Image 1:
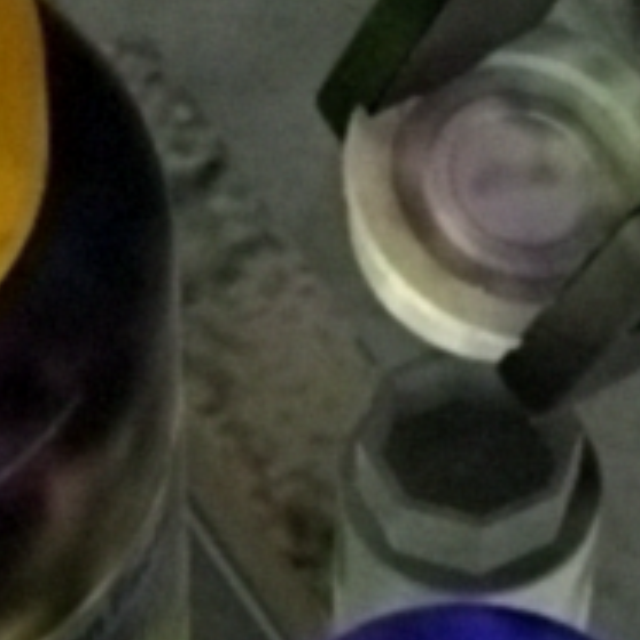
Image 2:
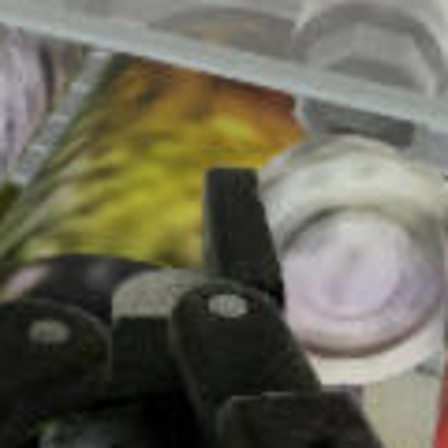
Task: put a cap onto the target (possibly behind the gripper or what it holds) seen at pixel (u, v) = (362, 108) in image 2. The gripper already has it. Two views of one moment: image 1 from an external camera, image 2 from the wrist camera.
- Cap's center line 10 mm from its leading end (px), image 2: (347, 262)
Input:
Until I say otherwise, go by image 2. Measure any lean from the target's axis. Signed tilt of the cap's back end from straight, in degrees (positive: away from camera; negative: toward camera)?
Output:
-6°
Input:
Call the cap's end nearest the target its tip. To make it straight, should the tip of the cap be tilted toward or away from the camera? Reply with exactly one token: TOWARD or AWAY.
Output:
TOWARD
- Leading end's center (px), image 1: (488, 230)
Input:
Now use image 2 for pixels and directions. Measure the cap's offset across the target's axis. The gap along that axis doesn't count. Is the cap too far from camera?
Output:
No
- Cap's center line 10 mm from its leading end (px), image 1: (516, 189)
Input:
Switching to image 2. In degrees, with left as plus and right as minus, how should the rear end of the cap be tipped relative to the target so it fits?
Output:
+16°
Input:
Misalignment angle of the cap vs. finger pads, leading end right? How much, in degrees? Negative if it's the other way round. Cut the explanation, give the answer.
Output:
0
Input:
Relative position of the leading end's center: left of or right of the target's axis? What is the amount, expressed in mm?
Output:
Left, 0.7 mm
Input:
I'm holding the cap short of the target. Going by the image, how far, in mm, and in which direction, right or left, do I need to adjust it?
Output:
0.7 mm, right
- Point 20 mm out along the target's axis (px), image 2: (350, 171)
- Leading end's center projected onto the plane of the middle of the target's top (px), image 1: (474, 423)
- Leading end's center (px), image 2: (334, 223)
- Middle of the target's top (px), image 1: (471, 432)
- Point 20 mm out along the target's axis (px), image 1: (478, 326)
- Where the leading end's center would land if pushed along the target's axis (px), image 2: (359, 103)
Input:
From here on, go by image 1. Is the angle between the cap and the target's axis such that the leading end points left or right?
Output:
Left
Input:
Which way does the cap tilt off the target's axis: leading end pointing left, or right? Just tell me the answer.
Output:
Left
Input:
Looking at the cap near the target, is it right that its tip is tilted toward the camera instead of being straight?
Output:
No
